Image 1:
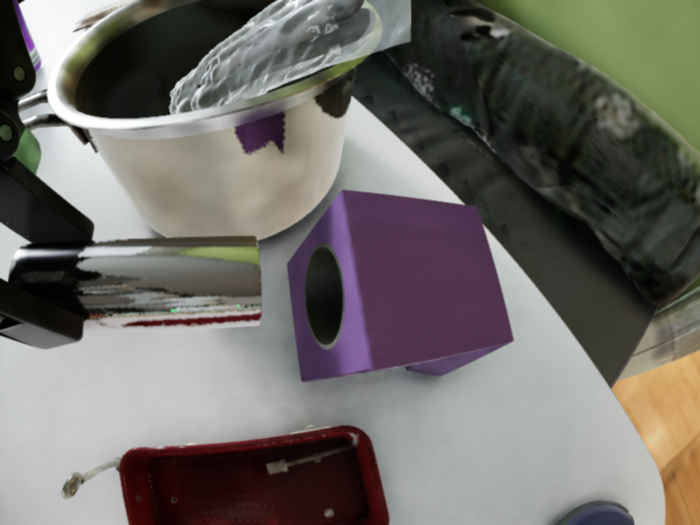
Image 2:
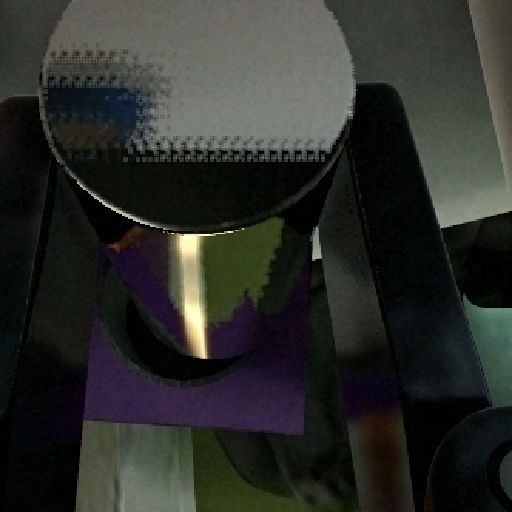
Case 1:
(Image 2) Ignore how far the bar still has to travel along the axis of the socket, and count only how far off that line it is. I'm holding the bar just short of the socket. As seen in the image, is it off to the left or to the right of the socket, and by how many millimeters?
To the right, 6.1 mm
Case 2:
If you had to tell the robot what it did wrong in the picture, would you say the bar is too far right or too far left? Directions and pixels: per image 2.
I'd say it's too far right.
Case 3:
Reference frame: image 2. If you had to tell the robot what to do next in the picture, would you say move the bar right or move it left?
I'd say move it left.
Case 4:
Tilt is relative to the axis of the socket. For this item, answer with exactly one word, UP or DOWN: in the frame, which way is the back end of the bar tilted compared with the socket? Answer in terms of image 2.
UP
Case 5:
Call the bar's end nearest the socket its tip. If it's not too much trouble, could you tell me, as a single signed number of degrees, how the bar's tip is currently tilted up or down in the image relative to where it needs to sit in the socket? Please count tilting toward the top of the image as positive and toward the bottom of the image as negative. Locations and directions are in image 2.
-5°
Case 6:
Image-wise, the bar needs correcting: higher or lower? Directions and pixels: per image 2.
Lower
